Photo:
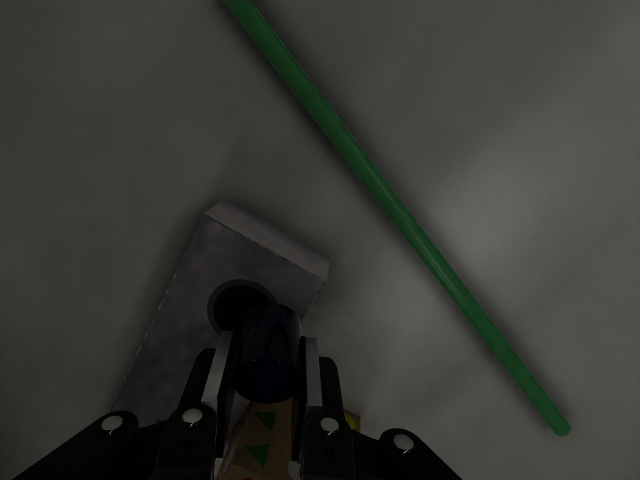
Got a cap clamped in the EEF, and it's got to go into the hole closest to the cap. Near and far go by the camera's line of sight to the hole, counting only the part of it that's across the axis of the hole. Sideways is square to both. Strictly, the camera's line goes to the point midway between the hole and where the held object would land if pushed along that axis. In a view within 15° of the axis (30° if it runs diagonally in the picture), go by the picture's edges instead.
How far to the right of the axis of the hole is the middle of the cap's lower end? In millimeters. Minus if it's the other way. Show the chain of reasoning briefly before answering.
Leading end at (271,324), hole at (243,313)
Gap along the axis ≈ 6.7 mm
Pushed straight in, it lands at (274,316)
Its miss has a component of 29.0 px to the right
Scale that way ≈ 2.53 px/mm
Offset = 29.0 / 2.53 = 11.5 mm
=> 11.5
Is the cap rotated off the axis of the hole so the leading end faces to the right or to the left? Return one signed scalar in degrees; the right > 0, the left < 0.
-14
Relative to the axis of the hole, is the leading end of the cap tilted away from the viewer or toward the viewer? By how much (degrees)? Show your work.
Leading end at (271,324)
20 mm back along its center line: (268,367)
If it were straight, that would be at (259,355)
The difference has a component of 9.4 px away from the viewer
At about 2.51 px/mm, that's 9.4 / 2.51 = 3.7 mm
Its rear end leans asin(3.7 / 20) = 11° that way, so its leading end points toward the viewer
=> toward, 11°
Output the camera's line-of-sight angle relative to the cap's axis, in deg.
45°
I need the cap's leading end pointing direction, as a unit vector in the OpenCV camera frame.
[-0.05, -0.56, 0.83]
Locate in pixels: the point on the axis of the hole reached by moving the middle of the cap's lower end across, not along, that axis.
(239,322)
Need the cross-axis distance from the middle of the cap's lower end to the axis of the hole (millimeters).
12.4 mm
